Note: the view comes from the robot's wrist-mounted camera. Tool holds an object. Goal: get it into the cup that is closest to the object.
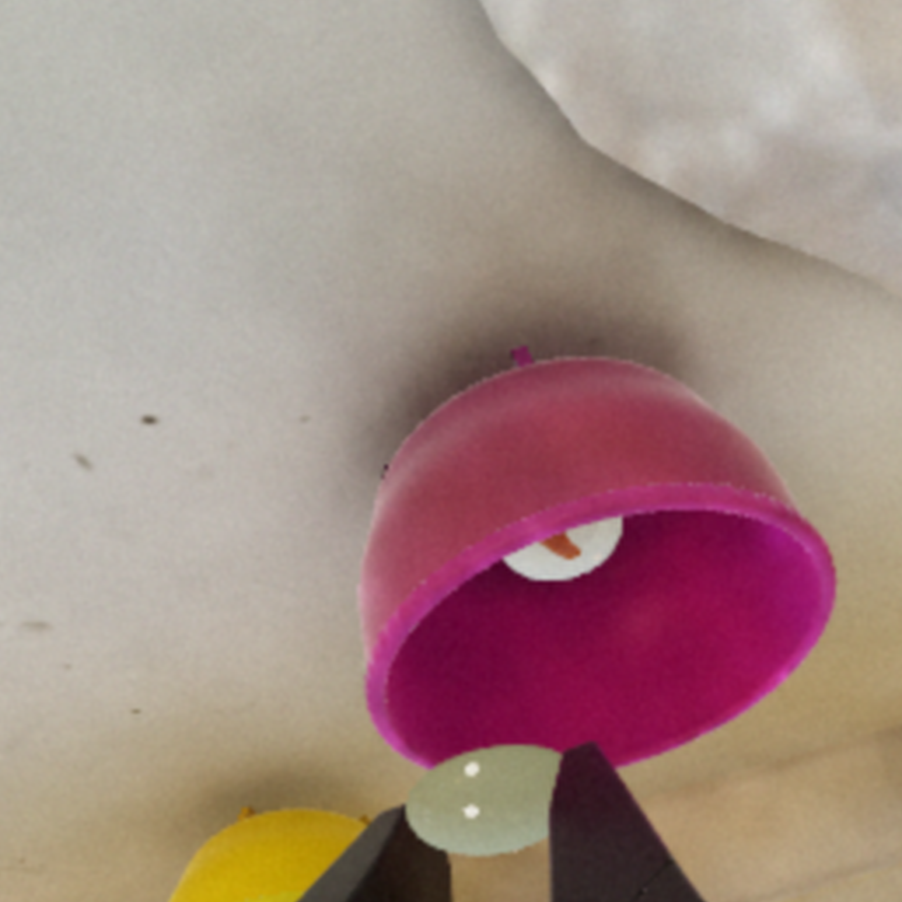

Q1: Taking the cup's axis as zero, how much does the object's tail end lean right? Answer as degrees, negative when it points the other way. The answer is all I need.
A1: -3
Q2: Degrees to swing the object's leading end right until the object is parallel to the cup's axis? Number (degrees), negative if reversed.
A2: -3
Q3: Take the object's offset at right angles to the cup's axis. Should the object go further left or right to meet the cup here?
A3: right
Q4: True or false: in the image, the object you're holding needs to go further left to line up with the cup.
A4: False
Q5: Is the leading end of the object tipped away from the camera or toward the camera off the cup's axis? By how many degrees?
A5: Toward, 2°
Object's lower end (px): (490, 776)
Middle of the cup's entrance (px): (610, 664)
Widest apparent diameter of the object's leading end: 169 px
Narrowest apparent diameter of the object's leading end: 71 px
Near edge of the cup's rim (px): (585, 527)
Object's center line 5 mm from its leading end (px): (498, 816)
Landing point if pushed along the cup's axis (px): (469, 695)
